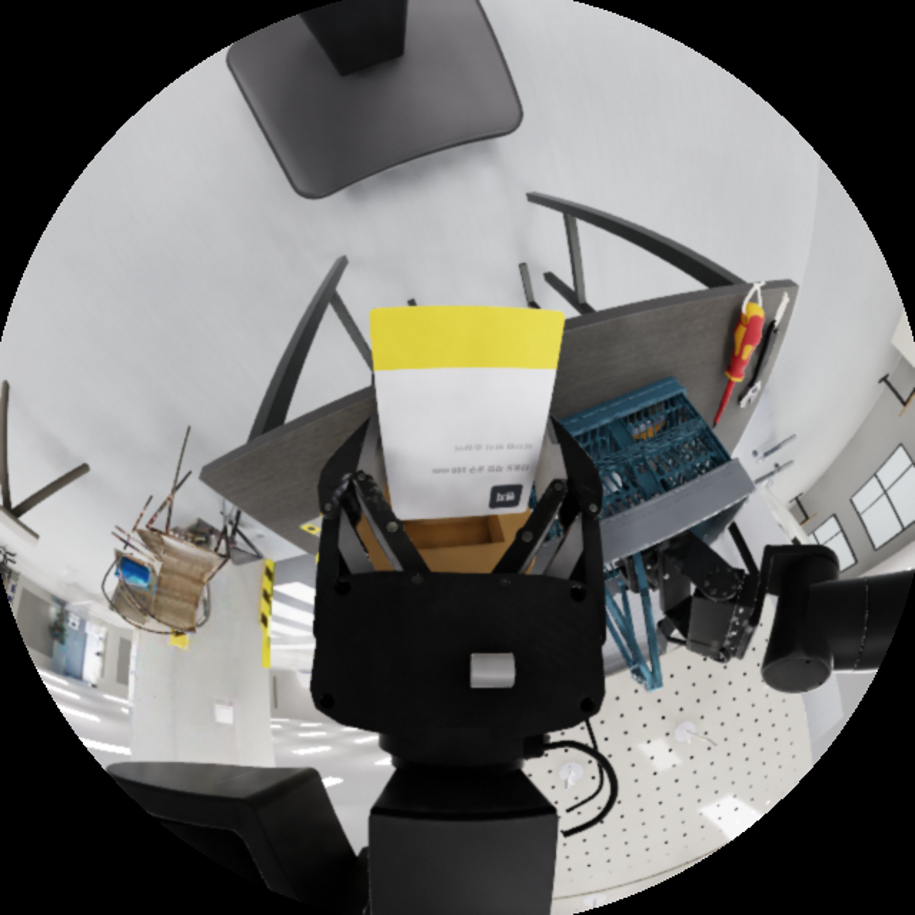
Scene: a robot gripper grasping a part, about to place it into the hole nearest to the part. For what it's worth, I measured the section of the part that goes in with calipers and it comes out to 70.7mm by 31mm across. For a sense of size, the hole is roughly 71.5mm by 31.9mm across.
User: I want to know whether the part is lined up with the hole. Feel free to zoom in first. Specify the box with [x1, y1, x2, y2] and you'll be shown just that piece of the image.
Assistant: [250, 230, 620, 600]
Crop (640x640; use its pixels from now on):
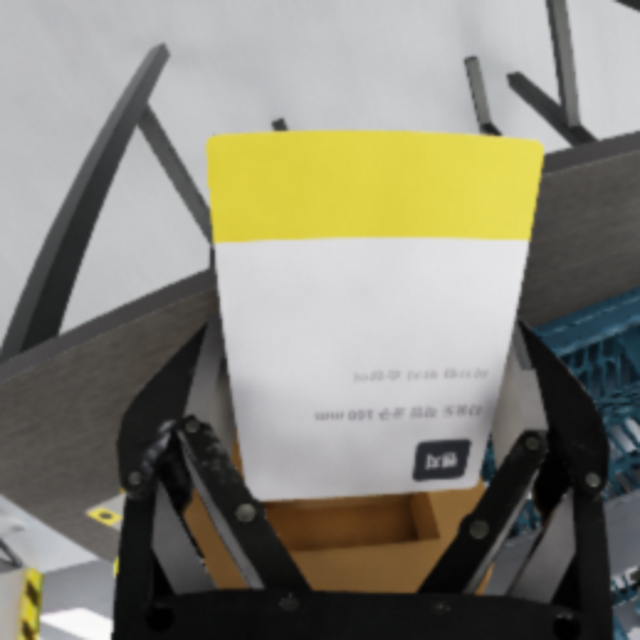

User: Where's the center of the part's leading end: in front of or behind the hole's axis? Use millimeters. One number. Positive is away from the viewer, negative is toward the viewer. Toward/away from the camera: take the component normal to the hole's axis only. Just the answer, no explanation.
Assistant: -4.2

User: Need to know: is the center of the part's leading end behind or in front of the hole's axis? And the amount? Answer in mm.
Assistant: In front, 4.2 mm

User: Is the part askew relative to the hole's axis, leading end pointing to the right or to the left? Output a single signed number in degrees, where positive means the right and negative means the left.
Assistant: 8

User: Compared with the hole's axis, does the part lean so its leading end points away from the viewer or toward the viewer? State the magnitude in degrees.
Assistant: Toward, 10°

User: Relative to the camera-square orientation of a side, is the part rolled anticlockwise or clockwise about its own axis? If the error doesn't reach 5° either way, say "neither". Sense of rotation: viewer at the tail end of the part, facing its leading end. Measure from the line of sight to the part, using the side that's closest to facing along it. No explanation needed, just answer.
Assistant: Anticlockwise

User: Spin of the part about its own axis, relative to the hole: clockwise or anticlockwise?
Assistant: Clockwise

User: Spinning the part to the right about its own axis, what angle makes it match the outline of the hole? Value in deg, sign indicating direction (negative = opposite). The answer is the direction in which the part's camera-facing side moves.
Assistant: 4
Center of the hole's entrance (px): [344, 511]
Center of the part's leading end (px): [359, 461]
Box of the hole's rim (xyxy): [250, 471, 440, 554]
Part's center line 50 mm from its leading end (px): [364, 327]
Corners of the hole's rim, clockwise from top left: [250, 480], [423, 471], [440, 539], [254, 554]
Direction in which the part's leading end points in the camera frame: [-0.03, 0.79, 0.61]
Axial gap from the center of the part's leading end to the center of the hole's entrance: 41.5 mm
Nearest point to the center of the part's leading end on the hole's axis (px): [359, 450]
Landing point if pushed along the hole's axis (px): [344, 520]
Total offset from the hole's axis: 4.3 mm
